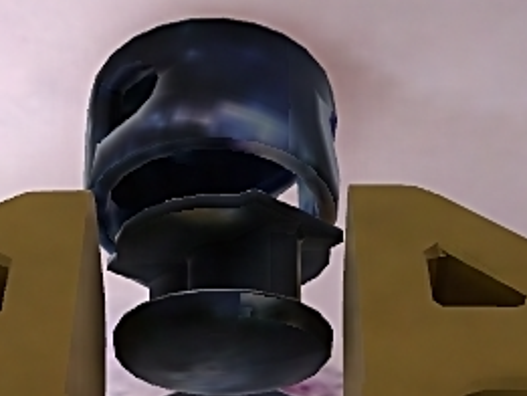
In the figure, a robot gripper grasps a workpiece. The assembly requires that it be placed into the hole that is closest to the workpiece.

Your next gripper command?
Swing the workpiece's back end 11 degrees toward the viewer, pivoting on its leading end. Move the workpiece 1 mm to the left and 2 mm away from the viewer. Then slide it straight in.
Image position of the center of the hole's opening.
x=211, y=218
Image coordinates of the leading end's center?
x=223, y=241
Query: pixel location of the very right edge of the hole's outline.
x=317, y=218
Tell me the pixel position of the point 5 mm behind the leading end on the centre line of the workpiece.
x=223, y=316
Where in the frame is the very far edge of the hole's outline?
x=211, y=279
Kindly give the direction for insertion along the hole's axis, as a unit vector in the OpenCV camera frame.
[0.01, -0.78, 0.63]
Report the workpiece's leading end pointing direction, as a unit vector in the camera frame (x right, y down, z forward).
[0.01, -0.88, 0.47]
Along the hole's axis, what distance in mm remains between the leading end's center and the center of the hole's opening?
3 mm
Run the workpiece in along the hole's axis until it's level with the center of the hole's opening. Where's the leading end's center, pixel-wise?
x=223, y=196
